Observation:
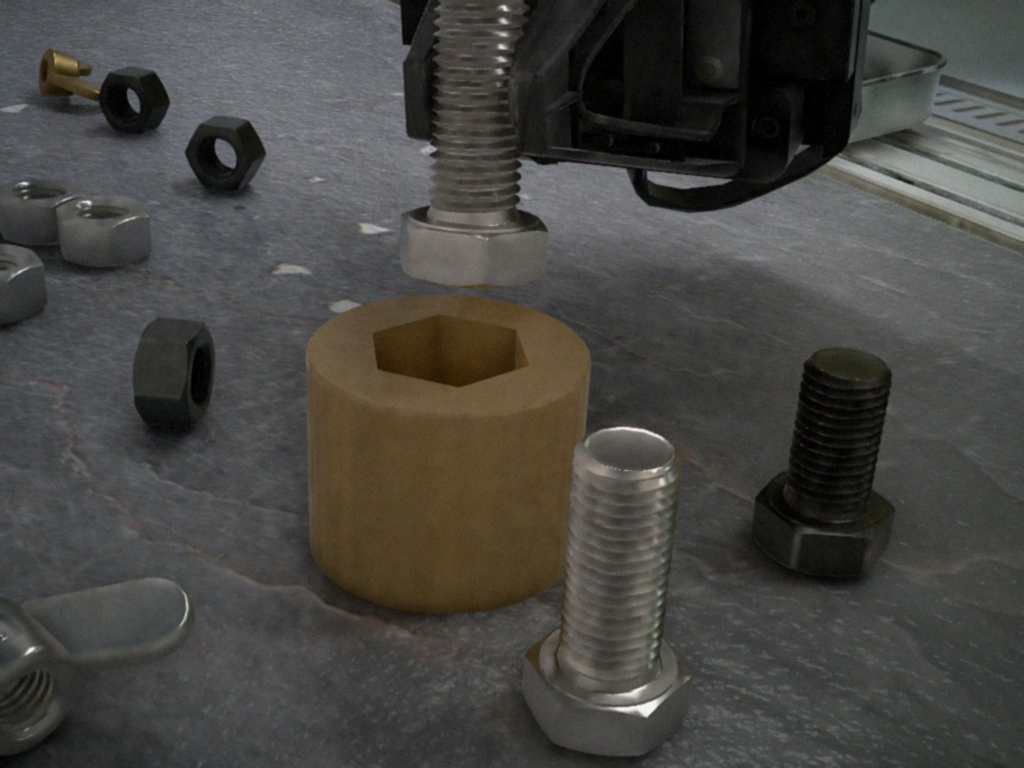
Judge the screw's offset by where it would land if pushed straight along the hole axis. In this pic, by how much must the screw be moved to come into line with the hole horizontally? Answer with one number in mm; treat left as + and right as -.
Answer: +3.4 mm
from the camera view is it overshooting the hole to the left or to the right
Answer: to the right
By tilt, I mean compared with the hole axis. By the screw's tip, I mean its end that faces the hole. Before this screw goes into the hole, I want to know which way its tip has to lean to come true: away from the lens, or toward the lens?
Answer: Away from the lens
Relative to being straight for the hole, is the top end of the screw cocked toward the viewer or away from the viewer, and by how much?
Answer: Away from the viewer, 8.2°
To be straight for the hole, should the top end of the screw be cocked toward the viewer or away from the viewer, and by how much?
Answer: Toward the viewer, 8.2°
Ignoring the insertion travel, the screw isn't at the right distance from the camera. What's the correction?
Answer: Move it farther from the camera.
